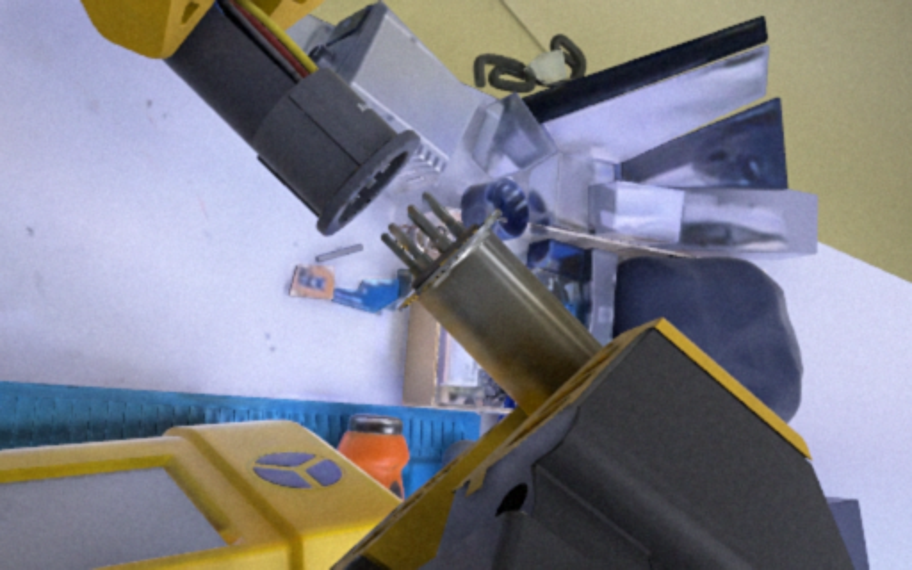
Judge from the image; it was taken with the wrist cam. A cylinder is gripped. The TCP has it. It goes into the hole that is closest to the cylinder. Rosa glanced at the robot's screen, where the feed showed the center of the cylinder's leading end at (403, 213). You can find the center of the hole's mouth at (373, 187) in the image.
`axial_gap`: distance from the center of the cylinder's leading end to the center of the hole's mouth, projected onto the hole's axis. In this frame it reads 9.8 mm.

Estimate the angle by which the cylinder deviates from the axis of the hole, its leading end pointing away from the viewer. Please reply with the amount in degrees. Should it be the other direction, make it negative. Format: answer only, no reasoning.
-1.3
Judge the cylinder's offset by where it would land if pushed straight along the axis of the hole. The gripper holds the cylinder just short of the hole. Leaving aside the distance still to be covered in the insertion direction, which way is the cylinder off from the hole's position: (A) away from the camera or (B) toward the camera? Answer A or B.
B
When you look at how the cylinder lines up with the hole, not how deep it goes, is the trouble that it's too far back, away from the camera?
No
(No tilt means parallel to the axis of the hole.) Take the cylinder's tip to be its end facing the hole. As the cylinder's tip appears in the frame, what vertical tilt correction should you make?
Tip tilted down
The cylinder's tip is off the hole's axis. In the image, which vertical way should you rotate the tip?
Down
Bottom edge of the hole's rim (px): (338, 222)
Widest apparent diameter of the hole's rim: 98 px
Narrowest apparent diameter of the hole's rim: 14 px
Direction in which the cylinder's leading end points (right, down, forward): [-0.70, -0.72, -0.04]
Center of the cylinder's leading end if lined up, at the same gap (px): (405, 219)
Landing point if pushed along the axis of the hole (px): (369, 179)
